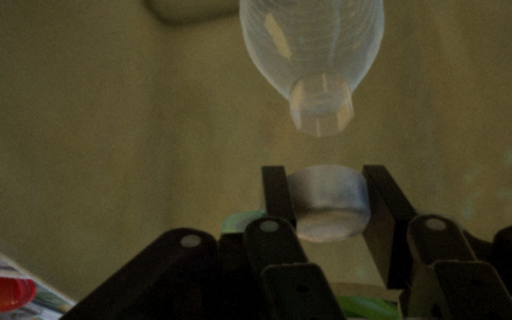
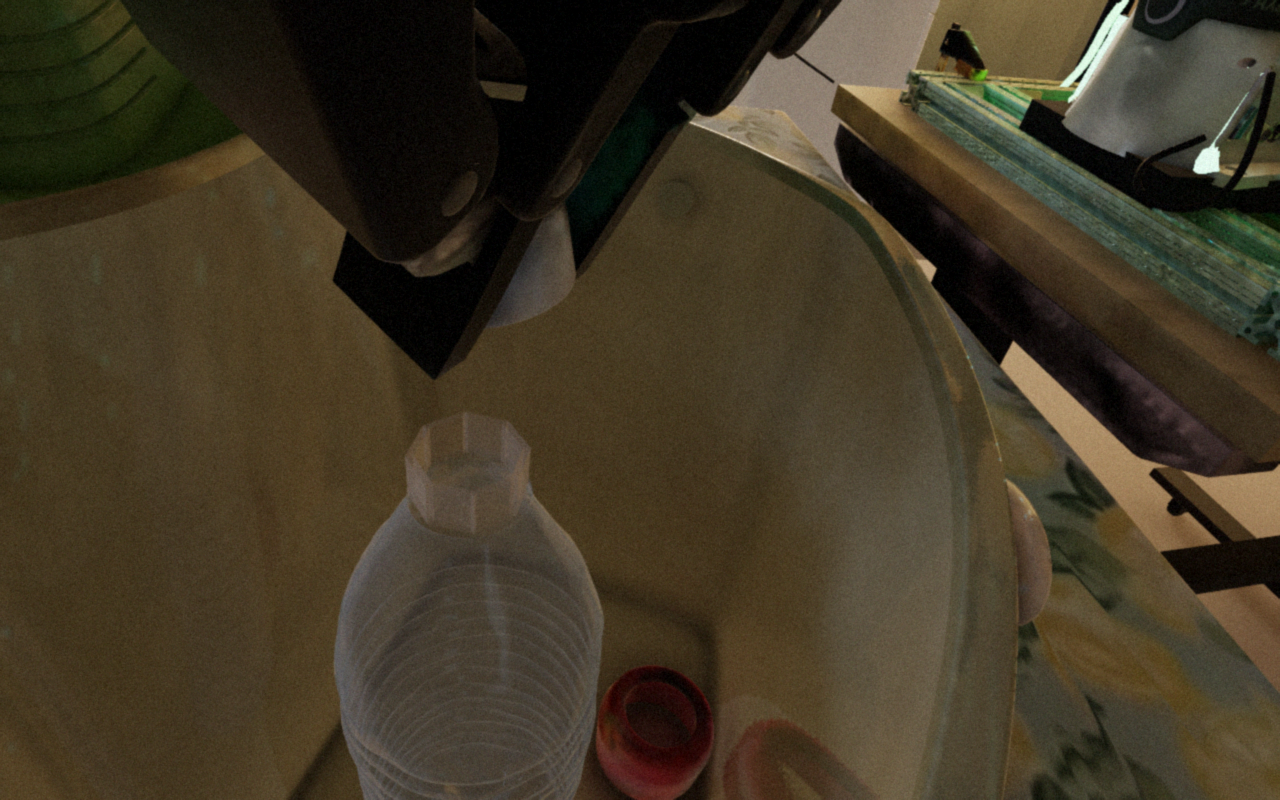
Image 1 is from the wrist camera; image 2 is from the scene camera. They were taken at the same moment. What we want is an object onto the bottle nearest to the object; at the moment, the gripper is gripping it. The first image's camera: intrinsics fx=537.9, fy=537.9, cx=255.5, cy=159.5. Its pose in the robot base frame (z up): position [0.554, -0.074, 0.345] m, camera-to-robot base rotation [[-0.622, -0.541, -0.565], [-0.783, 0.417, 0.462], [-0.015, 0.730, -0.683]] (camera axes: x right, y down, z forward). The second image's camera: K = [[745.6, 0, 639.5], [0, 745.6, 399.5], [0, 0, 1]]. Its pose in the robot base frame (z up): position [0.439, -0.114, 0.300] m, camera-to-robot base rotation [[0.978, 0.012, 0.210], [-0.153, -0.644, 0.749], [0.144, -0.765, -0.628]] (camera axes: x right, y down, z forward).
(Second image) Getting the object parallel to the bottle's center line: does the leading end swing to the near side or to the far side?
Far side
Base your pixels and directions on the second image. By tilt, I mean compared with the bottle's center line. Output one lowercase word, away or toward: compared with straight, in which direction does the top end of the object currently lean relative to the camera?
away
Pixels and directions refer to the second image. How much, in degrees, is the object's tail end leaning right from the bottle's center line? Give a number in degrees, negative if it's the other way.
-11
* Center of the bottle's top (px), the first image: [322, 115]
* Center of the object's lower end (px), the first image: [322, 185]
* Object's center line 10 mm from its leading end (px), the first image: [325, 214]
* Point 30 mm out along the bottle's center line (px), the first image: [328, 176]
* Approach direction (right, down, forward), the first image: [0.01, -0.73, 0.68]
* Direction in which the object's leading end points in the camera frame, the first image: [-0.02, -0.86, 0.51]
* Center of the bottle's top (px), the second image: [469, 451]
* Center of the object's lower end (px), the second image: [489, 290]
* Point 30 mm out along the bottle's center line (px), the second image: [469, 319]
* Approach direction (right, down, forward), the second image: [-0.14, 0.76, 0.63]
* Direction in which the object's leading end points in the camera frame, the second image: [0.06, 0.82, 0.57]
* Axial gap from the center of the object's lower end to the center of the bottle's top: 35.3 mm
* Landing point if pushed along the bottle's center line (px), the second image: [485, 448]
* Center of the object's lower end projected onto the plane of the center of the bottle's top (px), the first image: [315, 111]
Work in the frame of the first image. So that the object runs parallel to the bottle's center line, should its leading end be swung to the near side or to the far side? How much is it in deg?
Far side, 13 deg
